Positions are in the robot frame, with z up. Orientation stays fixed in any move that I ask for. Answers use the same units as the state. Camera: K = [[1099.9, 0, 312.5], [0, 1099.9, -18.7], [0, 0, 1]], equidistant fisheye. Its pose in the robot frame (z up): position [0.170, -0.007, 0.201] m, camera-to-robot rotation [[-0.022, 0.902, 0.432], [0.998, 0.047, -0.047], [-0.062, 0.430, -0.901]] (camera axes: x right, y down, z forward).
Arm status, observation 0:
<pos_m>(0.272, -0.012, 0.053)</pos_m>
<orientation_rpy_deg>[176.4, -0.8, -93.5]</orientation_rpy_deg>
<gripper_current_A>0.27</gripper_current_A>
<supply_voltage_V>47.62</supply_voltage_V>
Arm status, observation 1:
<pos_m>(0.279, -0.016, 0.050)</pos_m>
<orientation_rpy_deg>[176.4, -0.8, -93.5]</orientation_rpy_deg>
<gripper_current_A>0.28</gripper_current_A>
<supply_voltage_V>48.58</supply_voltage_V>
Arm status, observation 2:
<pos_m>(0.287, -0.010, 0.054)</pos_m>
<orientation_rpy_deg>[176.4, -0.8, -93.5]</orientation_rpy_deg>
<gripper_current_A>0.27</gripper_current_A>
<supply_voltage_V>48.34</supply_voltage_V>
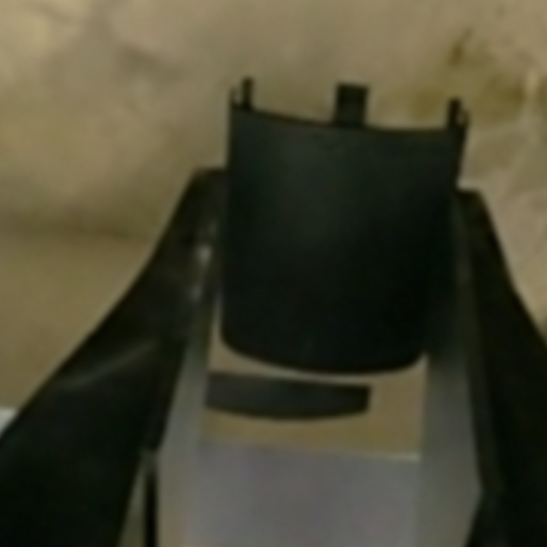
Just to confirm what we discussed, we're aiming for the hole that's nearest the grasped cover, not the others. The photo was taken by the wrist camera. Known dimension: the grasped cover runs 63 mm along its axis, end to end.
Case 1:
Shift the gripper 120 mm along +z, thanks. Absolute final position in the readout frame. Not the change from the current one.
(0.287, -0.010, 0.174)

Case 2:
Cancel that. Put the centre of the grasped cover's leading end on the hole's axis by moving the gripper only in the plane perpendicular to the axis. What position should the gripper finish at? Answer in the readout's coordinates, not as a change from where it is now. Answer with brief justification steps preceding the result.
Now at (0.287, -0.010, 0.054)
Move by (0.000, -0.010, -0.009)
x: 0.287 + 0.000 = 0.287
y: -0.010 - 0.010 = -0.020
z: 0.054 - 0.009 = 0.045
Final answer: (0.287, -0.020, 0.045)
